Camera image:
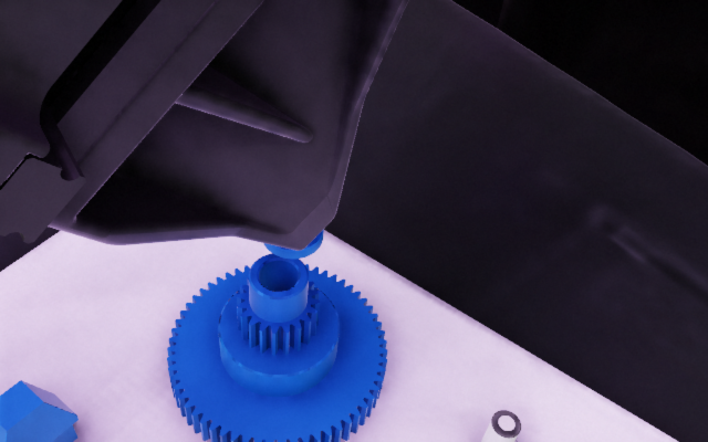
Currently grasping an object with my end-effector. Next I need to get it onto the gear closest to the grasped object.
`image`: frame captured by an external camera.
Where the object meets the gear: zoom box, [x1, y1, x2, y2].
[210, 170, 380, 340]
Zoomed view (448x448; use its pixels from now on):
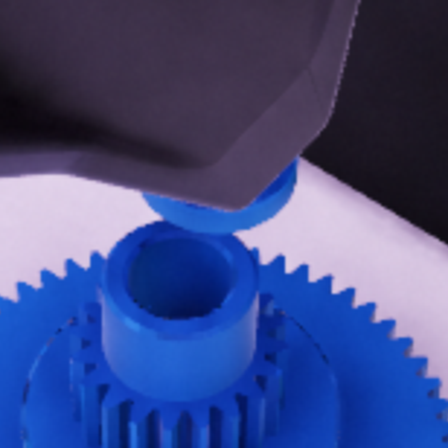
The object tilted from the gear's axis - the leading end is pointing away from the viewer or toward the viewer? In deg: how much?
Away, 1 deg
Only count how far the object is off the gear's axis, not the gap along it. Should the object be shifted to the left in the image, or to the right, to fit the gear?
It should be shifted to the left.
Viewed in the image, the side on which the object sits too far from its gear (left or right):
Right
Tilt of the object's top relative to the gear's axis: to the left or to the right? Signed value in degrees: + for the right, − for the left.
0
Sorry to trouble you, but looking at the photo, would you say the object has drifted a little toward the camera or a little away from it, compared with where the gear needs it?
toward
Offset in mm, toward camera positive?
1.2 mm
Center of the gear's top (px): (180, 274)
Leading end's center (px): (216, 174)
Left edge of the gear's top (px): (99, 273)
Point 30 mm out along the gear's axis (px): (183, 52)
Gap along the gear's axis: 15.8 mm
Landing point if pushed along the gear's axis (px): (212, 284)
